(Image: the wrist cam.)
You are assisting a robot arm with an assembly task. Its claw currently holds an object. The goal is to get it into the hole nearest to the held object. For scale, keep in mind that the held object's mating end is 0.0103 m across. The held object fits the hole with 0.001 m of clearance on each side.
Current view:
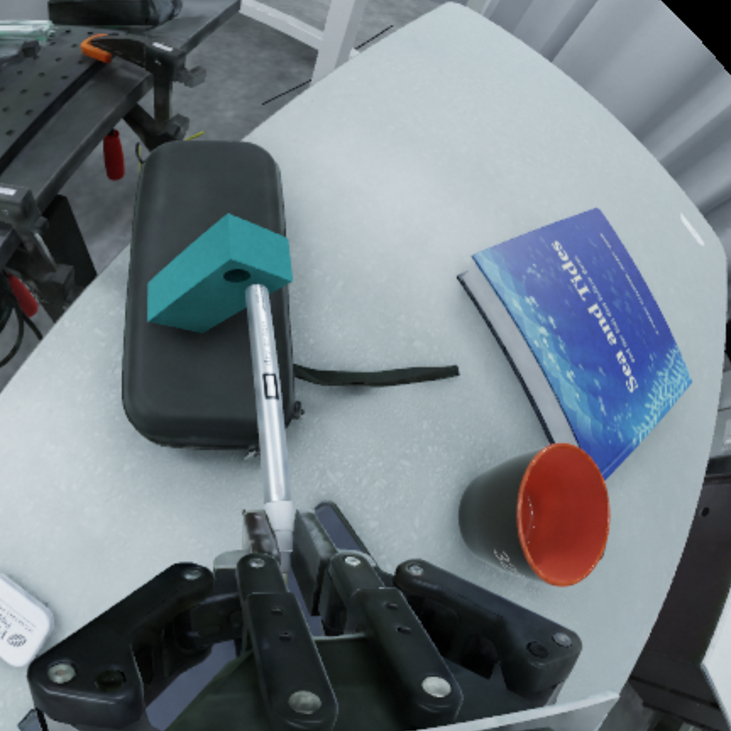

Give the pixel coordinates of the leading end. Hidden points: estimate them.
(256, 290)
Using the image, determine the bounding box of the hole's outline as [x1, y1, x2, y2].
[223, 269, 250, 282]
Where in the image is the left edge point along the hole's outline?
(223, 276)
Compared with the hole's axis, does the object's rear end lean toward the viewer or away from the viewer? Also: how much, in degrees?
toward, 11°
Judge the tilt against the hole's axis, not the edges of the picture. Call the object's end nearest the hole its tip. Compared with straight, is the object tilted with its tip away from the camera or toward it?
It's tilted with its tip away from the camera.
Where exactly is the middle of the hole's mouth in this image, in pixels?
(237, 275)
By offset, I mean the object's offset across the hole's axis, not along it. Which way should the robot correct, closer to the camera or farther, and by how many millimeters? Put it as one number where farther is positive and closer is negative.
-4.2 mm
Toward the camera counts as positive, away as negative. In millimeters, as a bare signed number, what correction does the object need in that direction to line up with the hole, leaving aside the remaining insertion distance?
4.2
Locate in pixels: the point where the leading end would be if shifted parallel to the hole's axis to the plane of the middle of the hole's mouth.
(255, 279)
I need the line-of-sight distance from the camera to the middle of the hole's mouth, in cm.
21.7 cm
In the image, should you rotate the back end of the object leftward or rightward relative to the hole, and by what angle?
Leftward, 2°
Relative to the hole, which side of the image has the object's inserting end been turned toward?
Left
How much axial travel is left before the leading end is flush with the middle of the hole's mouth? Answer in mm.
5.7 mm
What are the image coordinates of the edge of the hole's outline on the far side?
(237, 282)
